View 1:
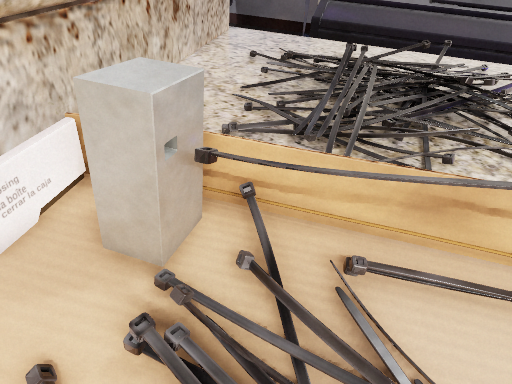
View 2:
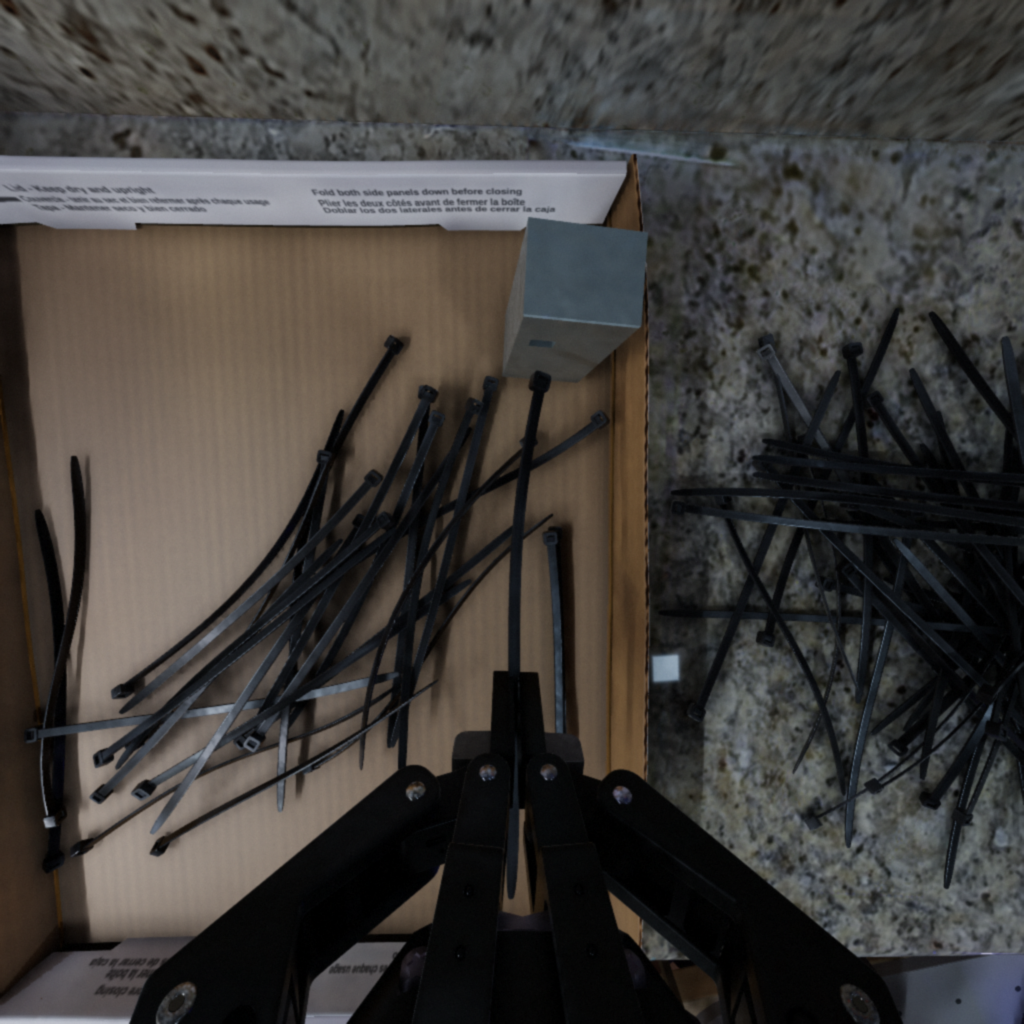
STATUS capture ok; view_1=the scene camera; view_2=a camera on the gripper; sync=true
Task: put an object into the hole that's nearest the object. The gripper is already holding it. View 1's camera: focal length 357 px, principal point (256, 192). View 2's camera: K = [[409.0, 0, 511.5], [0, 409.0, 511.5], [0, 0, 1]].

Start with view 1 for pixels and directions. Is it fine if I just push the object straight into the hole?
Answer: No. Tilt the object's rear end 5 degrees down in the image and 4 degrees away from the camera, pivoting on its leading end. Turn it 14 degrees counterclockwise, as seen from its rear end. Then slide it straight in.
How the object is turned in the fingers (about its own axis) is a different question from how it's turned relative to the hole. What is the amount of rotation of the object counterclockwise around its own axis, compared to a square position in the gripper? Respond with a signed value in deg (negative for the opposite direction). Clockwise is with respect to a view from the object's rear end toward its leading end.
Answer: -19
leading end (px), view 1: (197, 153)
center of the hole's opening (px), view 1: (171, 148)
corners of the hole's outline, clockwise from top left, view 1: (164, 144), (177, 135), (177, 151), (164, 161)
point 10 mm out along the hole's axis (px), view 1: (194, 153)
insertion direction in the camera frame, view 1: [-0.95, -0.24, 0.22]
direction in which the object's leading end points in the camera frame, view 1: [-0.94, -0.15, 0.29]
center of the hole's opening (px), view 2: (541, 343)
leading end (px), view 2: (541, 372)
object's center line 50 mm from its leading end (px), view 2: (534, 497)
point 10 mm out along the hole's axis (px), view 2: (540, 369)
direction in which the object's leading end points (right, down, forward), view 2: [0.06, -1.00, 0.05]
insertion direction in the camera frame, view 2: [0.05, -1.00, -0.07]
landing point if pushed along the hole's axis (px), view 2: (542, 343)
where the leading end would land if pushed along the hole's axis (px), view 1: (171, 147)
